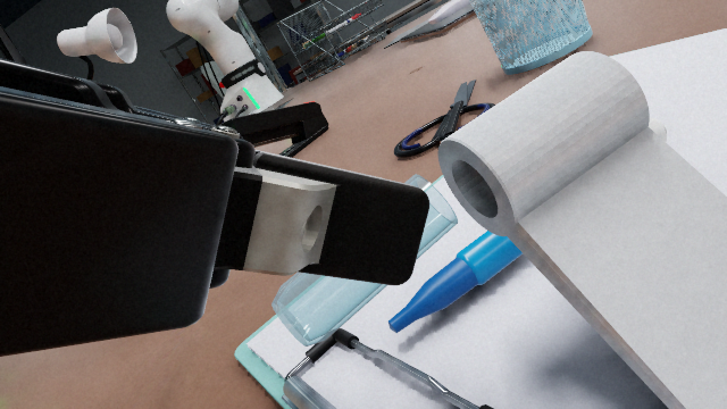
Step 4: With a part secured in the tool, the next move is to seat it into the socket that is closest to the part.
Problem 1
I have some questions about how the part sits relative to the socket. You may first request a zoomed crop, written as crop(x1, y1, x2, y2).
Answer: crop(230, 69, 570, 409)
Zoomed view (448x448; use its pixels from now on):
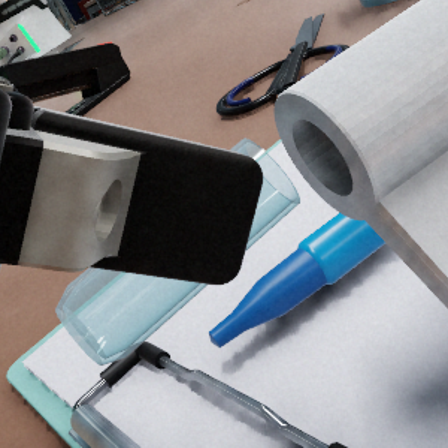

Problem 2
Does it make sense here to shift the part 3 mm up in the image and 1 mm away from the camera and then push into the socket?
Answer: No. That move goes the wrong way. Swing the part's back end 6 degrees up in the image and 5 degrees towards the camera, pivoting on its leading end. Shift the part 3 mm down in the image and 1 mm away from the camera. Then guide it straight in.
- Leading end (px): (270,171)
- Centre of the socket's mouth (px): (321,158)
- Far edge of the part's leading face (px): (263,177)
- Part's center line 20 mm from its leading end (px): (187,243)
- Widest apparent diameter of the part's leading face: 86 px
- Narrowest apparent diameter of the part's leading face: 20 px
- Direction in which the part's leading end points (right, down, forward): [0.76, -0.64, 0.11]
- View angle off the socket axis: 68 degrees
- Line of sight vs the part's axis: 77 degrees
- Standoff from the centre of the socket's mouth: 10 mm
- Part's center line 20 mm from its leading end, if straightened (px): (181,233)
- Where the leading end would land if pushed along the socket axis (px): (312,142)
